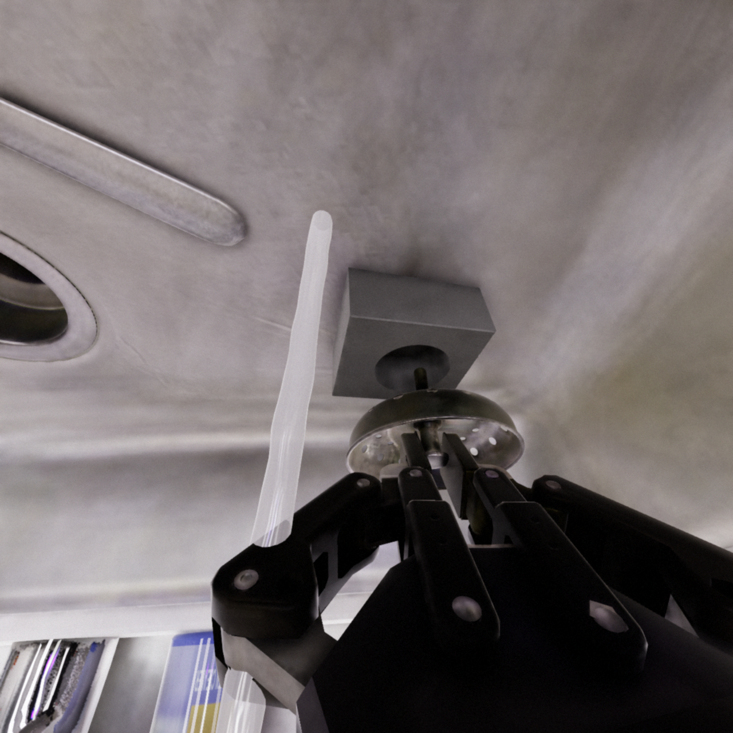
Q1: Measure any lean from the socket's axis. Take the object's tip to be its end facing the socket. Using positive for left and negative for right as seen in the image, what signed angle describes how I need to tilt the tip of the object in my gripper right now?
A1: 1.8°
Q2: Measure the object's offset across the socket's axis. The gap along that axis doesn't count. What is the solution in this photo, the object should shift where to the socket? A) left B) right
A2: A
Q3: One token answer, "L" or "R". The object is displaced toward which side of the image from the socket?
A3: R
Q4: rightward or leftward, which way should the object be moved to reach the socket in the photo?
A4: leftward
